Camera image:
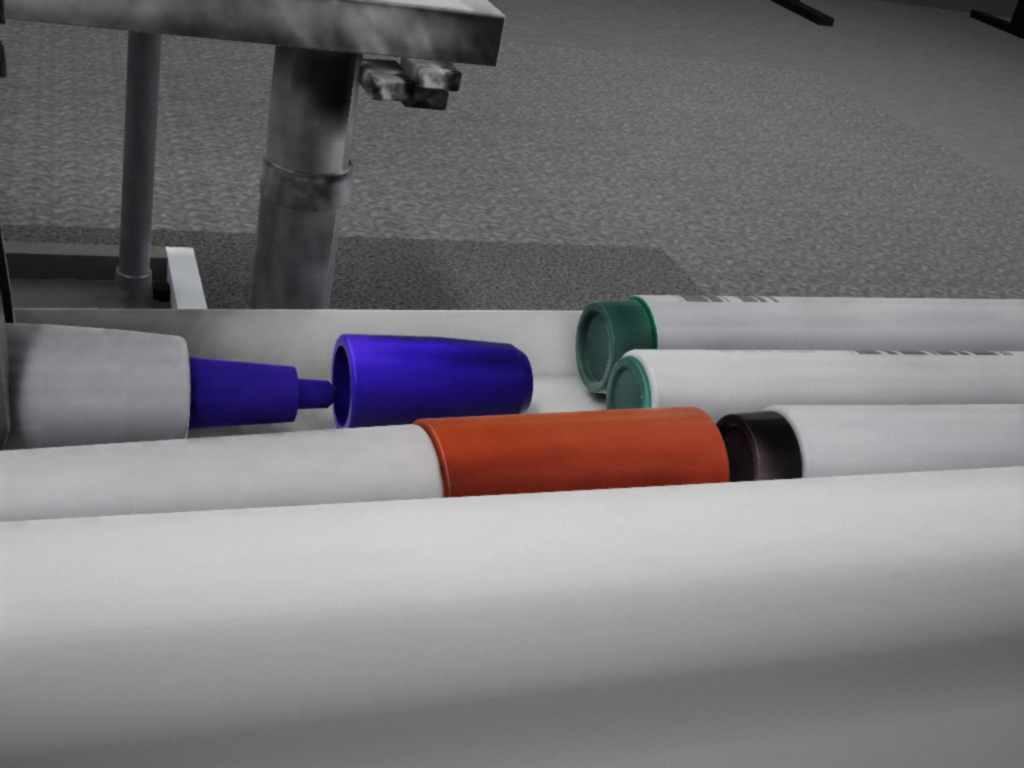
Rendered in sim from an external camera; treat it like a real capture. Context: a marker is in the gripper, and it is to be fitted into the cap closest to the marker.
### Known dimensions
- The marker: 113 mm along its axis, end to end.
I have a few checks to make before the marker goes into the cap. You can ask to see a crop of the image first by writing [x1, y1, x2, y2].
[80, 270, 390, 580]
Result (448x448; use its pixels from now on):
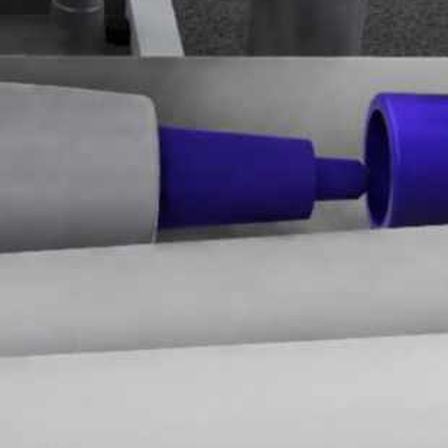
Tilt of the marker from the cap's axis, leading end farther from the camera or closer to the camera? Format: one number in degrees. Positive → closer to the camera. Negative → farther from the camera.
-1
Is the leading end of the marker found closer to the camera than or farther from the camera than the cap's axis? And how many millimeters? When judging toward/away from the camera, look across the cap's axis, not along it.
closer, 2 mm
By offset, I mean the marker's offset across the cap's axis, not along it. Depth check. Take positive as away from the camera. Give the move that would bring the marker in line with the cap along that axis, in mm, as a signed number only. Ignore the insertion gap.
+2
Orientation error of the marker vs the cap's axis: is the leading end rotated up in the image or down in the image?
down
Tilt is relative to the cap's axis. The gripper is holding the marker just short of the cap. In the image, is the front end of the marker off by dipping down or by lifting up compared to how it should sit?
down
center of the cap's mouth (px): [377, 168]
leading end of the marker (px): [377, 179]
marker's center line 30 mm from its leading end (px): [61, 176]
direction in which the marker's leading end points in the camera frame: [0.93, 0.01, 0.38]
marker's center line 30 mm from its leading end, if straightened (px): [61, 186]
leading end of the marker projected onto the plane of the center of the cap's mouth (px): [382, 179]
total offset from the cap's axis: 2 mm
